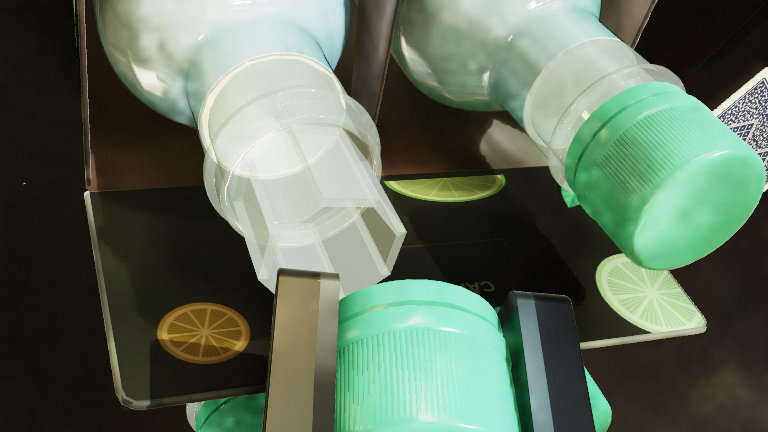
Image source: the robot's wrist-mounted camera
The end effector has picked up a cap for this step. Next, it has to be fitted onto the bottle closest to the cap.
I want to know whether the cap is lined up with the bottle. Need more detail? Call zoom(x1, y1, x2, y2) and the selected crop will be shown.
zoom(190, 22, 600, 432)
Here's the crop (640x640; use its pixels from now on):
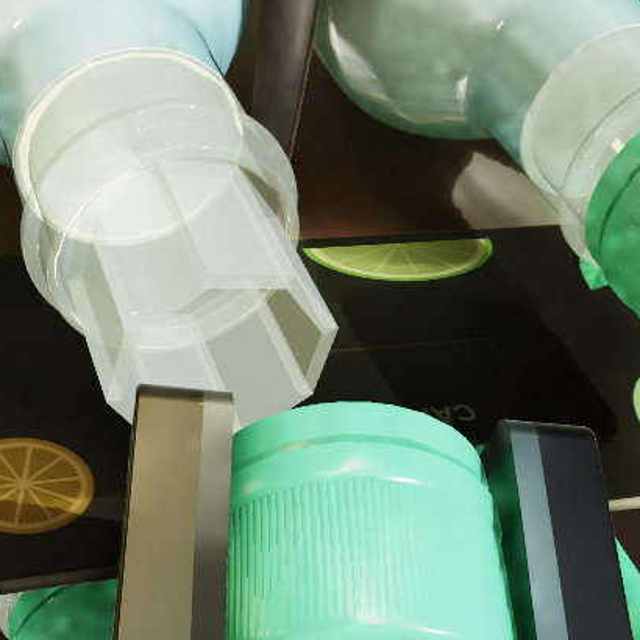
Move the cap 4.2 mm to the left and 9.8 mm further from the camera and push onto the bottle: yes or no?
No. That move goes the wrong way. Swing the cap's rear end 17 degrees to the right, pivoting on its leading end. Move the cap 4.2 mm to the left and 9.8 mm nearer to the camera. Then guide it straight on.
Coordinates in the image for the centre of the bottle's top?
(224, 364)
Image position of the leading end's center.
(339, 492)
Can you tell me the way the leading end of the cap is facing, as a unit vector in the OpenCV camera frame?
[-0.05, -0.72, 0.69]
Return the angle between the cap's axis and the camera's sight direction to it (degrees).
55
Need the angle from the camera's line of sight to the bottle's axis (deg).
47
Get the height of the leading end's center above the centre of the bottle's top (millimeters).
9.7
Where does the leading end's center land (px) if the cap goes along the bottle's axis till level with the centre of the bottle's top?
(300, 411)
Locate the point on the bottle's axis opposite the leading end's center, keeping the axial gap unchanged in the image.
(261, 448)
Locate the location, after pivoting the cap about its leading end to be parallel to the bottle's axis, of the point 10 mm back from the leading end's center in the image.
(385, 588)
